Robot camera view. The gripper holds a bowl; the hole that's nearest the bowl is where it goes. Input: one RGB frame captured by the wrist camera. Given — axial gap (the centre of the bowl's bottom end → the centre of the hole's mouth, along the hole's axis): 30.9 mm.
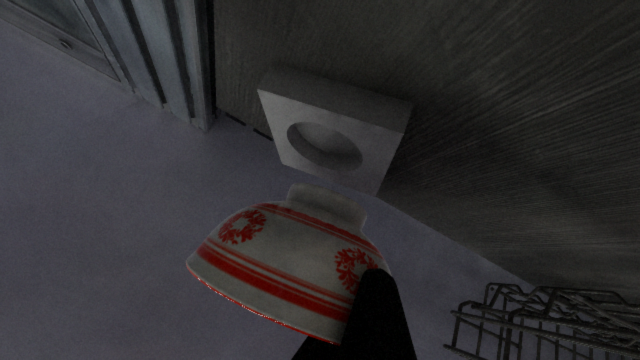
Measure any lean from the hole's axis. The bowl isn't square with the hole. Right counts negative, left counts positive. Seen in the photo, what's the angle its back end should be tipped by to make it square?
2°

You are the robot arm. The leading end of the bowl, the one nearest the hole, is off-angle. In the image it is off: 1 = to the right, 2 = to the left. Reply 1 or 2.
2

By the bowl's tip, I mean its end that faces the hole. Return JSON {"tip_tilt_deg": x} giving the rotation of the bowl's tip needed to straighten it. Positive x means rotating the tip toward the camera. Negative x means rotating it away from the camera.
{"tip_tilt_deg": -5}

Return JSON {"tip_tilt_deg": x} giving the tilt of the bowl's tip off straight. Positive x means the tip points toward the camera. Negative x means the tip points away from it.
{"tip_tilt_deg": 5}

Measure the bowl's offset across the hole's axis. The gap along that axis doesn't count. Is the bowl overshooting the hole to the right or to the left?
right

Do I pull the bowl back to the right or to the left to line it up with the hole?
left

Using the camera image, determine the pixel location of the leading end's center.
(329, 199)

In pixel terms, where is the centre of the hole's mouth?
(323, 149)

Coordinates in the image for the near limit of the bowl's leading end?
(335, 190)

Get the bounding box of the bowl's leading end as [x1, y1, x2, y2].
[292, 181, 367, 215]

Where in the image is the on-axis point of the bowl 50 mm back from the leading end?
(297, 281)

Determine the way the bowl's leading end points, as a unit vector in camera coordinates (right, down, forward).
[0.37, -0.89, 0.28]

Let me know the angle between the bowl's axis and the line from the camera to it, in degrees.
77°

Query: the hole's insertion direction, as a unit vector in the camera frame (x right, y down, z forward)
[0.38, -0.85, 0.37]

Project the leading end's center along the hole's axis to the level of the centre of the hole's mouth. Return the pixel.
(346, 158)

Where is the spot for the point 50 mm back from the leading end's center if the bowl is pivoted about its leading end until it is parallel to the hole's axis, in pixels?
(295, 280)
